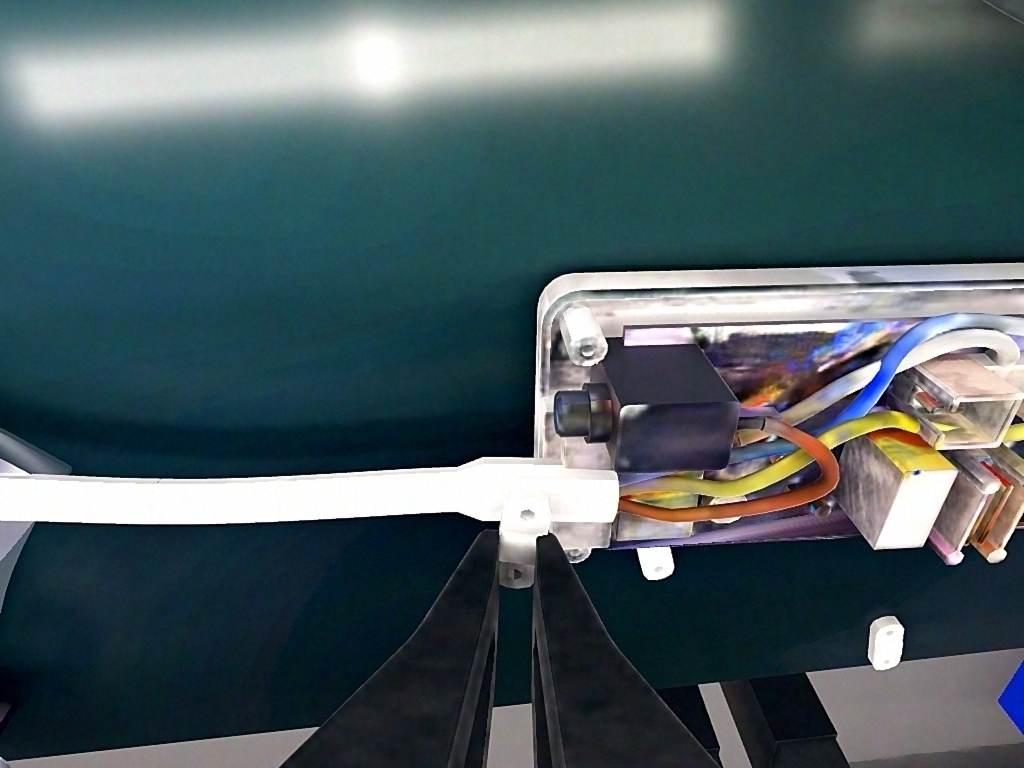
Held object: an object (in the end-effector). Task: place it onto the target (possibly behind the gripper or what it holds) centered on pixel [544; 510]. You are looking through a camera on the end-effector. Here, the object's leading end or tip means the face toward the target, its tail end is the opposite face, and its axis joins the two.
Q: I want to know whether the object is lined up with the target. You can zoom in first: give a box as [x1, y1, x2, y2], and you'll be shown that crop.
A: [390, 320, 760, 690]
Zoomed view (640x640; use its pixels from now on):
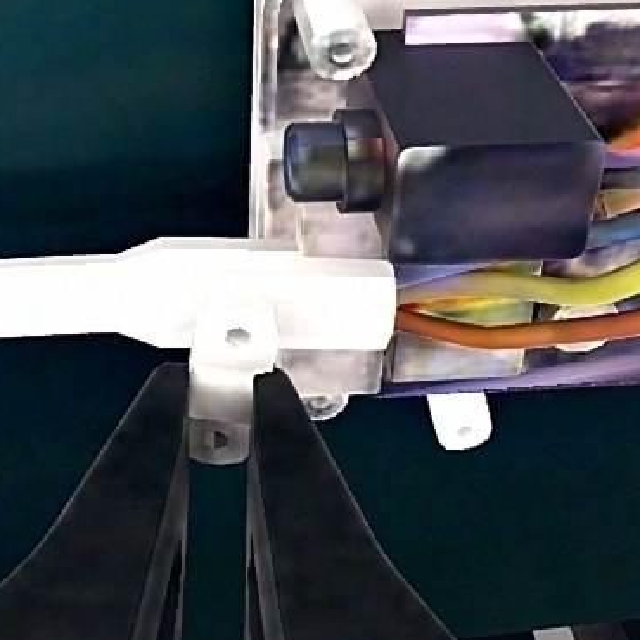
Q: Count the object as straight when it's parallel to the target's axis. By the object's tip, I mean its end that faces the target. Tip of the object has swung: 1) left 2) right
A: 2
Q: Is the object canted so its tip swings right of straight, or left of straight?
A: Right
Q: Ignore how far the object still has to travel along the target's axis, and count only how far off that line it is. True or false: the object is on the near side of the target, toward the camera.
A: True
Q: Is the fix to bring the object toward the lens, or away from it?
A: Away from the lens, 2.5 mm.
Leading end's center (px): (227, 368)
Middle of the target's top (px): (266, 330)
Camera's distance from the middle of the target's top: 11.5 cm
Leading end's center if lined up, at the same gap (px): (275, 379)
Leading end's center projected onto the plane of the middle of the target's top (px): (221, 318)
